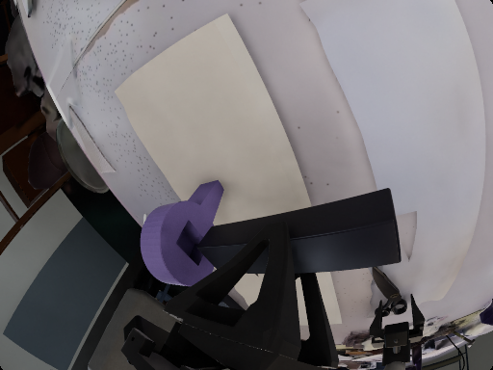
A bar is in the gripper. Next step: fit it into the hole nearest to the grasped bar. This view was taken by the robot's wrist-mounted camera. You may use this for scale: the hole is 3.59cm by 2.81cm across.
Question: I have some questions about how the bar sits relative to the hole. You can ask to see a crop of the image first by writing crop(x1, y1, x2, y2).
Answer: crop(140, 90, 420, 370)
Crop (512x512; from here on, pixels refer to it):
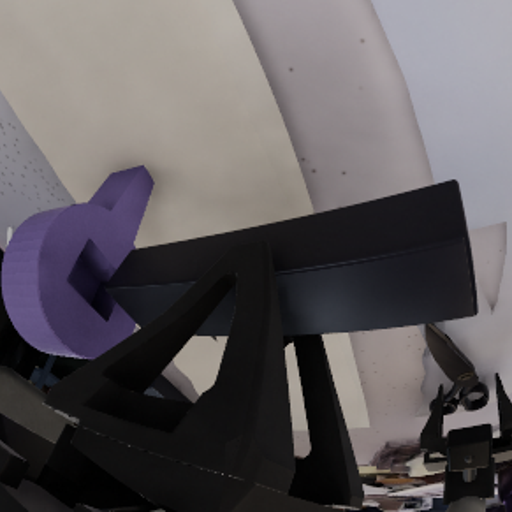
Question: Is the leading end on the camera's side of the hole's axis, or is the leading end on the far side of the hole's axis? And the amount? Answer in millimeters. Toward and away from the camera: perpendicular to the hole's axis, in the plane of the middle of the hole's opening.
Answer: far side, 5 mm
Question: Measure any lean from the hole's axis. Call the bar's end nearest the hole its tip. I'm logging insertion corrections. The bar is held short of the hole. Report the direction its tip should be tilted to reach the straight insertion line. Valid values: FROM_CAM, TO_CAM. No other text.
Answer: TO_CAM
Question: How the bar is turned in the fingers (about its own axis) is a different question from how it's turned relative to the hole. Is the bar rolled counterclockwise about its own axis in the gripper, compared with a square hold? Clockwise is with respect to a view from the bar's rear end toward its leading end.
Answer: no
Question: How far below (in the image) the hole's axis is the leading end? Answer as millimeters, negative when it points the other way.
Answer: 7
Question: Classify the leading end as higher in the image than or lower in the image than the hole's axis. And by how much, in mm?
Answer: lower, 7 mm
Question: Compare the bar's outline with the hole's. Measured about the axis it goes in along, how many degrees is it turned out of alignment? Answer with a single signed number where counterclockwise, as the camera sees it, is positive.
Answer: -7 degrees
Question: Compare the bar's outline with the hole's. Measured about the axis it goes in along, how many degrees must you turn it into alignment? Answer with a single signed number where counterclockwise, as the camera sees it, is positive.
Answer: +7 degrees
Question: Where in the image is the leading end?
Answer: [138, 291]
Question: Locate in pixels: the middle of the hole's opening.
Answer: [98, 280]
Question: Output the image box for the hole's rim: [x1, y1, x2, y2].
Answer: [66, 237, 125, 322]
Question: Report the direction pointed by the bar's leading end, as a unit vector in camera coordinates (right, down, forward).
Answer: [-0.75, 0.25, 0.61]
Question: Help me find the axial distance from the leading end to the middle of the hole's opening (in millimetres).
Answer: 21 mm
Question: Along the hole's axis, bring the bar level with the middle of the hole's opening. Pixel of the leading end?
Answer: [105, 293]
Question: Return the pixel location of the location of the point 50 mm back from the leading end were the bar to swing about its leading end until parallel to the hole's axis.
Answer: [233, 285]
